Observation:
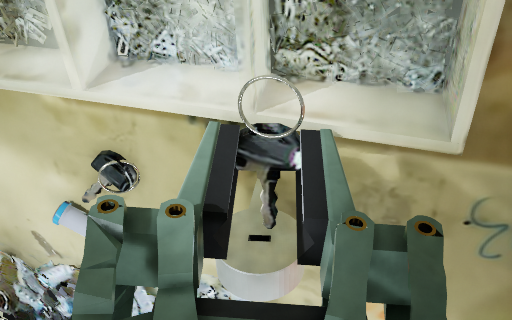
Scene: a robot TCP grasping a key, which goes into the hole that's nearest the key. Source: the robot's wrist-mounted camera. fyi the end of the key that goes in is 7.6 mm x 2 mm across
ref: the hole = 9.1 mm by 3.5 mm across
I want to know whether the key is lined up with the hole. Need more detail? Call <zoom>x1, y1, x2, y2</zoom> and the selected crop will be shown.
<zoom>220, 150, 320, 250</zoom>
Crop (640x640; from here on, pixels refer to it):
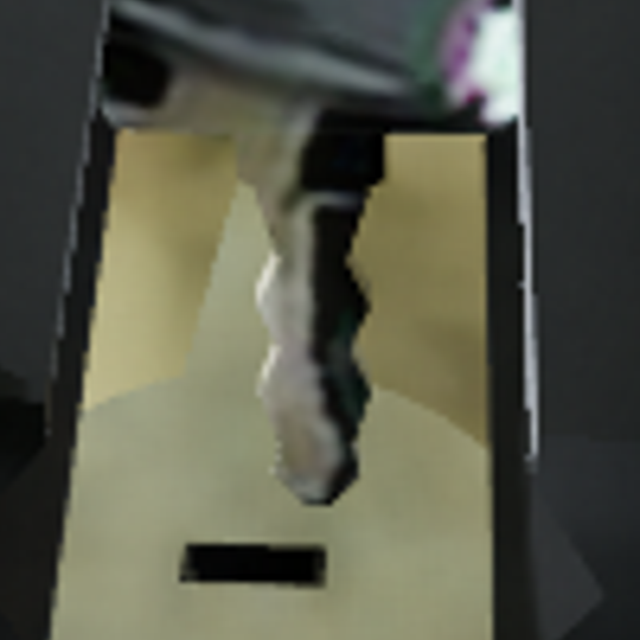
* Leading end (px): (318, 495)
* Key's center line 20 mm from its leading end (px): (313, 285)
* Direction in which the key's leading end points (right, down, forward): [0.03, 0.78, 0.62]
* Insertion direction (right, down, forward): [0.02, 0.80, 0.60]
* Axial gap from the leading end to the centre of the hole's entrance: 9 mm
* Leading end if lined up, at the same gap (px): (251, 471)
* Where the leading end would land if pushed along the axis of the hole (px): (319, 588)

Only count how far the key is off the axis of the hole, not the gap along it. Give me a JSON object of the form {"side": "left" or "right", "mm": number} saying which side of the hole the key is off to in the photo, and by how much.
{"side": "right", "mm": 5}

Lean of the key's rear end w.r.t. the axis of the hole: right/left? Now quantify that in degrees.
0°

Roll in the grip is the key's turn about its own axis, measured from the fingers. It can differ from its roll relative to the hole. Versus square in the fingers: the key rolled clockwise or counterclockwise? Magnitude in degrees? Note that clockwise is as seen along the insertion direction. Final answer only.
0°

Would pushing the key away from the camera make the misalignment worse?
No

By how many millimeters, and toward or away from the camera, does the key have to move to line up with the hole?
2 mm away from the camera.
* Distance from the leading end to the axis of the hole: 5 mm
